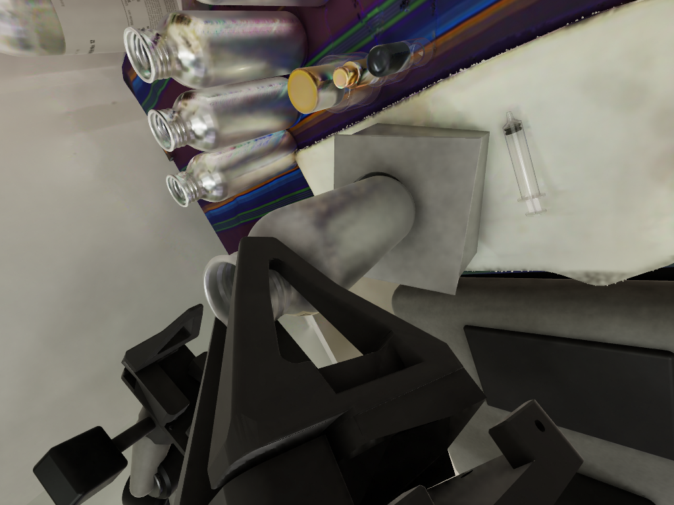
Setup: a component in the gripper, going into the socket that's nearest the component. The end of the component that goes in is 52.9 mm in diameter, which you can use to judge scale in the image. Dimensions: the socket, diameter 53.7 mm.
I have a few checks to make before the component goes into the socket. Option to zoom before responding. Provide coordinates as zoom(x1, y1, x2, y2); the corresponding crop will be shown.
zoom(230, 120, 480, 370)
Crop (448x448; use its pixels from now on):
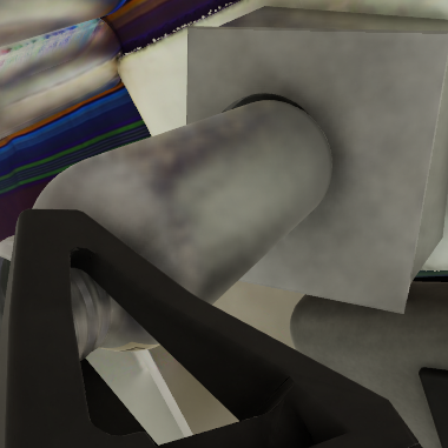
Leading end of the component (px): (272, 162)
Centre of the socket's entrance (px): (263, 155)
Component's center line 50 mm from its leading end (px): (220, 194)
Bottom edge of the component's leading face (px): (270, 220)
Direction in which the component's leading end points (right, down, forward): [0.48, -0.34, 0.81]
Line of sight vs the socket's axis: 20.6 deg
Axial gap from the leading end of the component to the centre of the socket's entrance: 9 mm
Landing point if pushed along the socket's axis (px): (278, 158)
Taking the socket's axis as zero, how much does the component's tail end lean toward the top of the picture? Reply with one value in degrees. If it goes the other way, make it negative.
-2.2
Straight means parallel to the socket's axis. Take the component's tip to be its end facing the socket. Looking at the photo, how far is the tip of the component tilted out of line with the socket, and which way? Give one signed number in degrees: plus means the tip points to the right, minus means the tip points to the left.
4.4°
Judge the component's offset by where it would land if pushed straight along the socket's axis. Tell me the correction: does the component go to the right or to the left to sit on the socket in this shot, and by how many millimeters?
To the left, 7 millimeters
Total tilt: 5.0 deg
